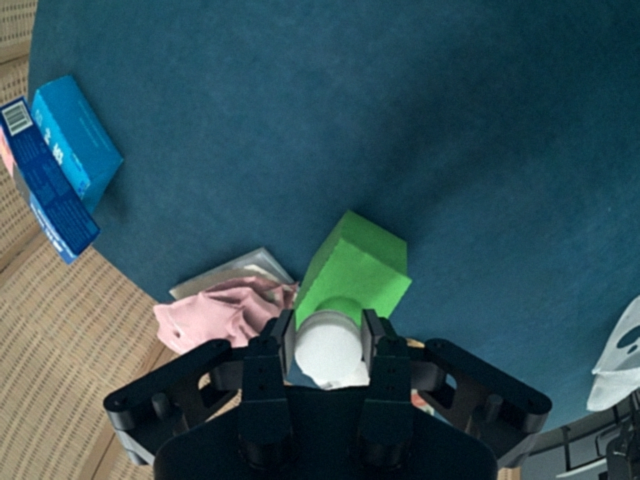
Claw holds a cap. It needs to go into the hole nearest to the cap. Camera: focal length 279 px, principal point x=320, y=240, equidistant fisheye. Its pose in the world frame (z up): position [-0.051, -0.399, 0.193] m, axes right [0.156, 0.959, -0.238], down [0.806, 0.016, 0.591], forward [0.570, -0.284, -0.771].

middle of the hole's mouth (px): x=339, y=322
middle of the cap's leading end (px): x=328, y=339
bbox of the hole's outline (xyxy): [311, 295, 367, 346]
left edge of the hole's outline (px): x=311, y=323
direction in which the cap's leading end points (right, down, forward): [0.03, -0.09, 1.00]
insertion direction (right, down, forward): [0.03, -0.10, 0.99]
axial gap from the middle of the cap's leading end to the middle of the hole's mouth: 31 mm
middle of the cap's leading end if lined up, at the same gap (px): x=341, y=342
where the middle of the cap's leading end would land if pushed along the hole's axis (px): x=328, y=319
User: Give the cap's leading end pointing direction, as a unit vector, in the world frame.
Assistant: [0.50, -0.25, -0.83]
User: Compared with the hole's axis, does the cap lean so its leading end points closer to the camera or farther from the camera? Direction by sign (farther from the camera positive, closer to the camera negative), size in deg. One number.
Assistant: 0
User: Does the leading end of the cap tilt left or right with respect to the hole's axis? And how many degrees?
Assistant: 0 degrees
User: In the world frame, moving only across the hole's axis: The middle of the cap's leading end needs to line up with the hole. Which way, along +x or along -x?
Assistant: +x
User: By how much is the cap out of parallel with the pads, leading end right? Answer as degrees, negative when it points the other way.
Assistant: 0
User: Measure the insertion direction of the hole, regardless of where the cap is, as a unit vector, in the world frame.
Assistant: [0.49, -0.26, -0.83]
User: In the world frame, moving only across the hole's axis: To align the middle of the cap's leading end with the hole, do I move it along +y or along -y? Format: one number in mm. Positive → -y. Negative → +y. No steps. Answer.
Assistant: -7
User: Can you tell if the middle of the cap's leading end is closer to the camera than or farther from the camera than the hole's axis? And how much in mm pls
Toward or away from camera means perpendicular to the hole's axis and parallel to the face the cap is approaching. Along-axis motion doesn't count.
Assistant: closer, 2 mm
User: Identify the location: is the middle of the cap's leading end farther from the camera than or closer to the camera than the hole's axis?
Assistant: closer
